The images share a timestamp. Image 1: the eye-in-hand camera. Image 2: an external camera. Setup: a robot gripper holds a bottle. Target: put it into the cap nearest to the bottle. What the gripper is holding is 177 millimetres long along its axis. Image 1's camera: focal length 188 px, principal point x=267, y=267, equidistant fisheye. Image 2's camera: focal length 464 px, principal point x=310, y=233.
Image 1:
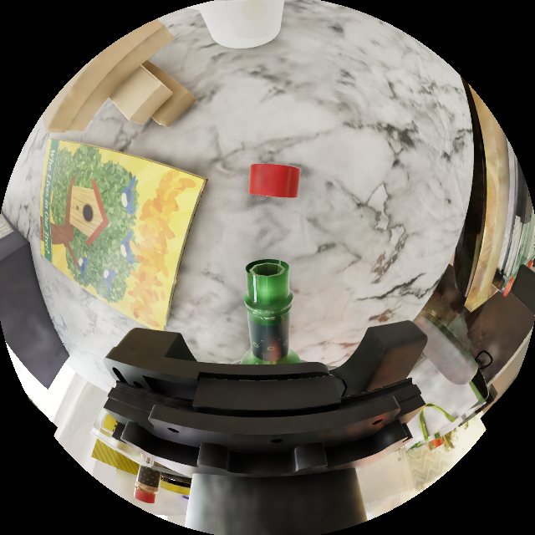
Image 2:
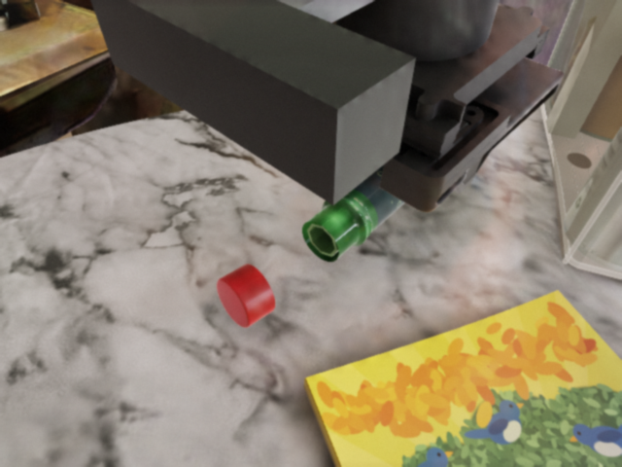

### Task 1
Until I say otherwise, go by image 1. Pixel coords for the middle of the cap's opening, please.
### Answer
x=273, y=194
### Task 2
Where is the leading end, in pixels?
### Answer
x=267, y=266
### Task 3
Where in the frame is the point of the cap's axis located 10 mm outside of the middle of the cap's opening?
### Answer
x=271, y=214
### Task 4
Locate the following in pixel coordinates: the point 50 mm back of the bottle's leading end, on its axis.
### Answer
x=269, y=338
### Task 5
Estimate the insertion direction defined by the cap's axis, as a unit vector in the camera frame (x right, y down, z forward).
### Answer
[0.08, -0.89, -0.45]
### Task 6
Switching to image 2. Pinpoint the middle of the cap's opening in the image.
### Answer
x=258, y=287
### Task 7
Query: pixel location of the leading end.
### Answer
x=320, y=242
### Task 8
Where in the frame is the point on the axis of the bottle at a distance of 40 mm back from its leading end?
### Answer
x=371, y=199
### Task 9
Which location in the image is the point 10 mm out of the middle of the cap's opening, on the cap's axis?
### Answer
x=276, y=276
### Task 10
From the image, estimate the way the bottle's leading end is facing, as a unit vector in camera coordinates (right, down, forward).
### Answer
[-0.66, 0.53, -0.53]
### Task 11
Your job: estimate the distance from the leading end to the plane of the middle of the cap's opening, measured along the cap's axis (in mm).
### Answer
35.6 mm
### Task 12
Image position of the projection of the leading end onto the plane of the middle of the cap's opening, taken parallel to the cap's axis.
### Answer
x=258, y=278
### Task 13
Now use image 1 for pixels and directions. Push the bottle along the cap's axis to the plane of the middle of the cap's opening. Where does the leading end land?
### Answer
x=273, y=195
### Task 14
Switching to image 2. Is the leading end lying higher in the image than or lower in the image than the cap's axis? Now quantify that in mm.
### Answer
higher, 3.3 mm
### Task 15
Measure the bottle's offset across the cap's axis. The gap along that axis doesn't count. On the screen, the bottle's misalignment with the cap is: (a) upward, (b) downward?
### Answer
(a) upward
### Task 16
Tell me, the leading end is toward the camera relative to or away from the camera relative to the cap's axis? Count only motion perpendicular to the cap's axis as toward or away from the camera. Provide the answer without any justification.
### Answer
toward
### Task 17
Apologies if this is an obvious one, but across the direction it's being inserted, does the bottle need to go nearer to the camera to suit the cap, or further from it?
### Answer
further
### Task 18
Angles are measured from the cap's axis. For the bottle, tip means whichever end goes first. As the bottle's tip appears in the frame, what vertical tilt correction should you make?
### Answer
Tip tilted up
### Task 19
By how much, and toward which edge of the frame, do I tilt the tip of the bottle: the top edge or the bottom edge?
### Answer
8° toward the top edge
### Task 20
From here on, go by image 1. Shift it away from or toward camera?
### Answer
Away
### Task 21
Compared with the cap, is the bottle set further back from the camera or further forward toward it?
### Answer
Further forward
